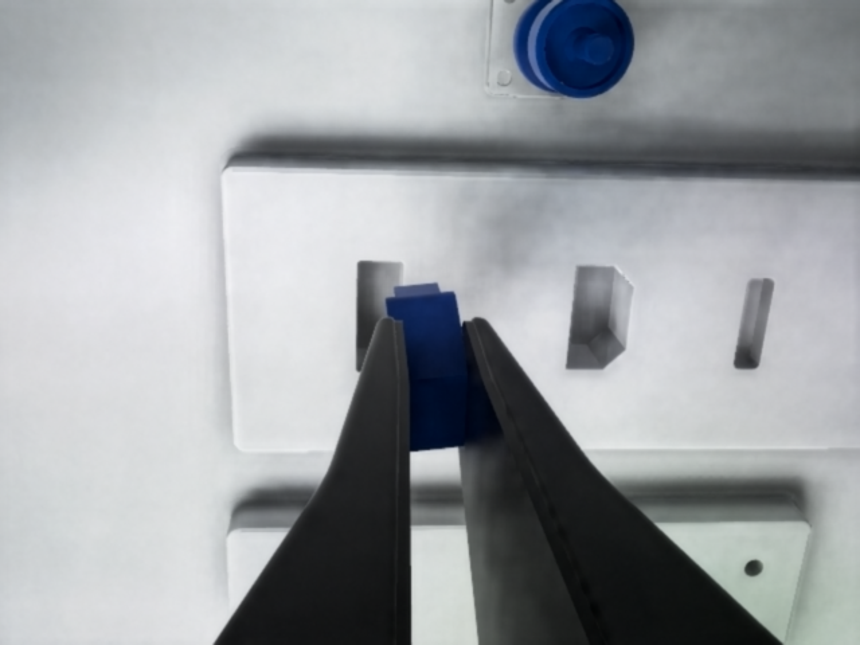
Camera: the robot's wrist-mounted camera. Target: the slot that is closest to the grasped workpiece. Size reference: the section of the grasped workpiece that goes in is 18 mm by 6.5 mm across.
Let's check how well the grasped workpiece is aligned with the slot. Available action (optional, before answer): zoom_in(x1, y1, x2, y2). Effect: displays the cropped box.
zoom_in(280, 180, 600, 500)
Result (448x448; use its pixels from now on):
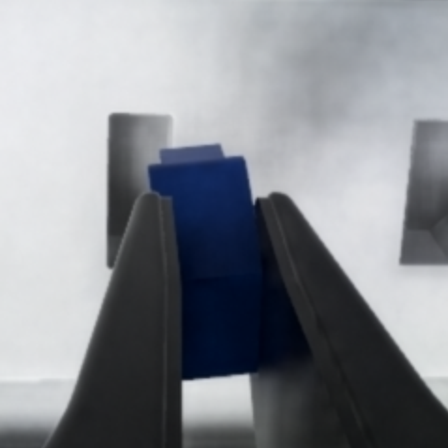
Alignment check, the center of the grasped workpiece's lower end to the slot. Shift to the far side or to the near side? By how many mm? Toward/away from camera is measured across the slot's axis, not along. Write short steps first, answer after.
Leading end at (197, 227), slot at (139, 193)
Gap along the axis ≈ 13.8 mm
Pushed straight in, it lands at (188, 183)
Its miss has a component of 3.5 px to the near side
Scale that way ≈ 7.95 px/mm
Offset = 3.5 / 7.95 = 0.4 mm
Answer: 0.4 mm to the far side
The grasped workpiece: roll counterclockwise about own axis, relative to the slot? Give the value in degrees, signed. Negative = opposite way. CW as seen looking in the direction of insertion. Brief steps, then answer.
Across its leading end, its midline runs from (167, 230) to (226, 223)
Matched to the slot, that would run from (167, 226) to (227, 227)
So it's rolled about 7° counterclockwise
Answer: 7
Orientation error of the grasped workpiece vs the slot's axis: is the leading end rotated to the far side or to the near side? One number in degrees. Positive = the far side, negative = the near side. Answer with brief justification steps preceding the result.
Leading end at (197, 227)
20 mm back along its center line: (212, 300)
If it were straight, that would be at (212, 308)
The difference has a component of 7.9 px to the near side
At about 9.86 px/mm, that's 7.9 / 9.86 = 0.8 mm
Its back end leans asin(0.8 / 20) = 2° that way, so its leading end points to the far side
Answer: 2
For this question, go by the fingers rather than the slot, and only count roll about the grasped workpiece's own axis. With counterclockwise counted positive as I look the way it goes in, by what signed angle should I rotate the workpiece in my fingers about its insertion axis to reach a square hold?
-7°
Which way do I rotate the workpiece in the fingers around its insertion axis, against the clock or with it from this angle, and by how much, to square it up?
With the clock, 7°
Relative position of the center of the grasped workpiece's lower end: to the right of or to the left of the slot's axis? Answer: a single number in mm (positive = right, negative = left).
5.9
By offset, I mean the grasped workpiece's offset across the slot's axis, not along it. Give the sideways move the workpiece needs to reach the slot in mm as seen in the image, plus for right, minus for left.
-5.9 mm
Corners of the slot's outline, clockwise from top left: (108, 113), (173, 114), (169, 269), (106, 269)
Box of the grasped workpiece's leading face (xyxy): [159, 143, 232, 307]
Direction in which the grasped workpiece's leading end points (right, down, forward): [-0.08, -0.31, 0.95]
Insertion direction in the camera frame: [-0.08, -0.35, 0.93]
